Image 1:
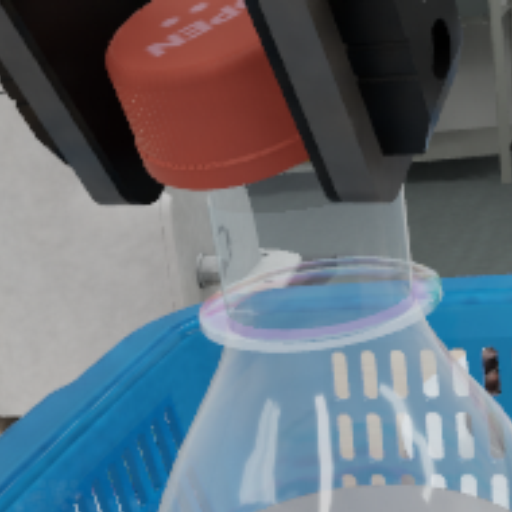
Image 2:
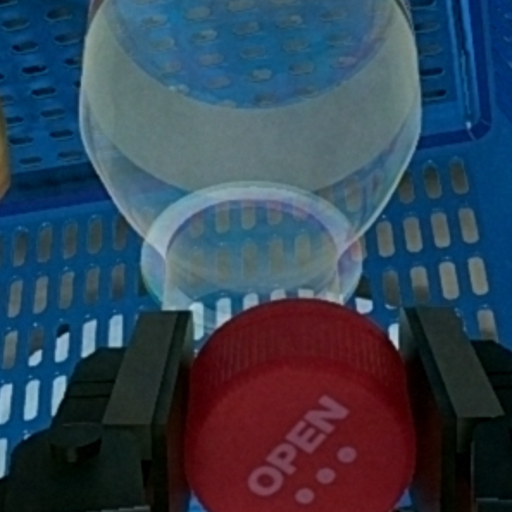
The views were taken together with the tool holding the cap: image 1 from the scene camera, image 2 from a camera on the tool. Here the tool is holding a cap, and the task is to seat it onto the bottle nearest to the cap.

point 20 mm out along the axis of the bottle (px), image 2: (252, 379)
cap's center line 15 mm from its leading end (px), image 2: (300, 463)
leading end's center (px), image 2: (298, 394)
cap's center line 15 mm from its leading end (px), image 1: (213, 13)
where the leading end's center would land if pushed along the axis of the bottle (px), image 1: (278, 293)
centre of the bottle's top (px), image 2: (252, 268)
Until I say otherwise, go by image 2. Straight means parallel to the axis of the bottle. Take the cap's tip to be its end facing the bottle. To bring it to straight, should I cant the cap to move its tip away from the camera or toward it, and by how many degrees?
Tip toward the camera, 20°
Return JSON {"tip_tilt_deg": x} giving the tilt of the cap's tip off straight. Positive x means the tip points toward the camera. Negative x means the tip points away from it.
{"tip_tilt_deg": -20}
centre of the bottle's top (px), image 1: (318, 294)
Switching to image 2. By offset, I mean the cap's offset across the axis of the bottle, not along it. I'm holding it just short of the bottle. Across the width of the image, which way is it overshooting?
To the right.
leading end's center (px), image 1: (251, 123)
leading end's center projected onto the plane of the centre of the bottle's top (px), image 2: (293, 267)
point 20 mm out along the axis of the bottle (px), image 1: (297, 143)
